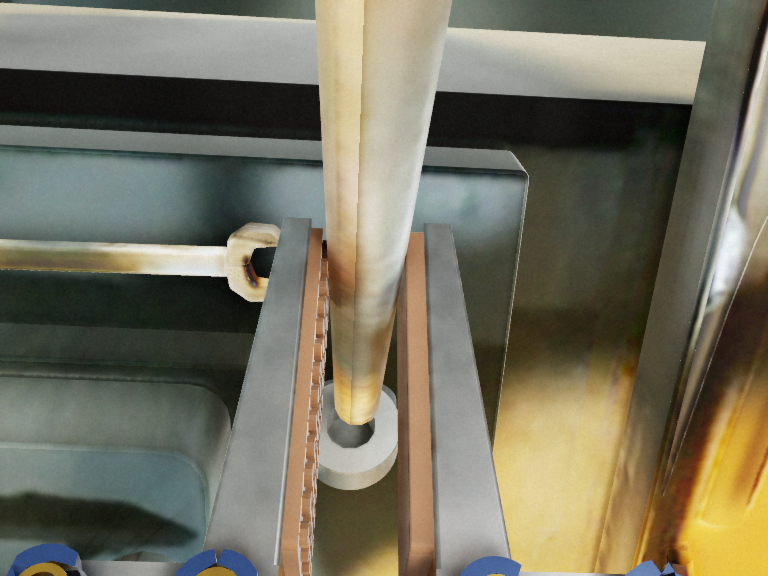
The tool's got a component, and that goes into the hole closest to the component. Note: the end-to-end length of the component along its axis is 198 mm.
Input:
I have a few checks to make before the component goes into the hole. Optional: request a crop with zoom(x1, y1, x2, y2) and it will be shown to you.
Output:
zoom(260, 260, 470, 470)
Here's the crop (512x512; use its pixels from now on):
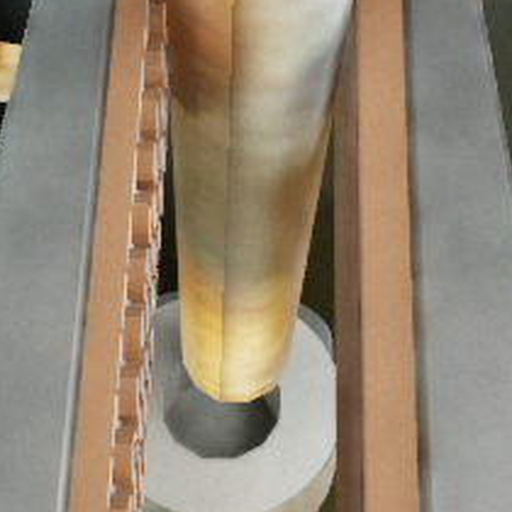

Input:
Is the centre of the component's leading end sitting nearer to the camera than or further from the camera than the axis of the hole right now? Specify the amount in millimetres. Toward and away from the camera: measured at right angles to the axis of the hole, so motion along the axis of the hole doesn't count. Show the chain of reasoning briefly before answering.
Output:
Leading end at (235, 349), hole at (220, 401)
Gap along the axis ≈ 4.7 mm
Pushed straight in, it lands at (235, 365)
Its miss has a component of 36.2 px further from the camera
Scale that way ≈ 7.69 px/mm
Offset = 36.2 / 7.69 = 4.7 mm
Answer: Further, 4.7 mm

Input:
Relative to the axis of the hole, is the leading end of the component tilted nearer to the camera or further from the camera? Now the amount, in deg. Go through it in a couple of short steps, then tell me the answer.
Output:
If it were straight, the component would be seen about 24° from end-on
It's seen about 13° from end-on
Its rear end leans 24 - 13 = 11° nearer to the camera, so its leading end points further from the camera
Answer: Further, 11°

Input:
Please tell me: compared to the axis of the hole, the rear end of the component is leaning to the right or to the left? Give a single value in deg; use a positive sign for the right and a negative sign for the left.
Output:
0
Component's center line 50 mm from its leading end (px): (243, 226)
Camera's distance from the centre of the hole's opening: 22.8 cm
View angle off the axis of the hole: 23°
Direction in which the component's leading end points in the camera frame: [-0.05, 0.38, 0.93]
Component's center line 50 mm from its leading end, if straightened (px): (242, 138)
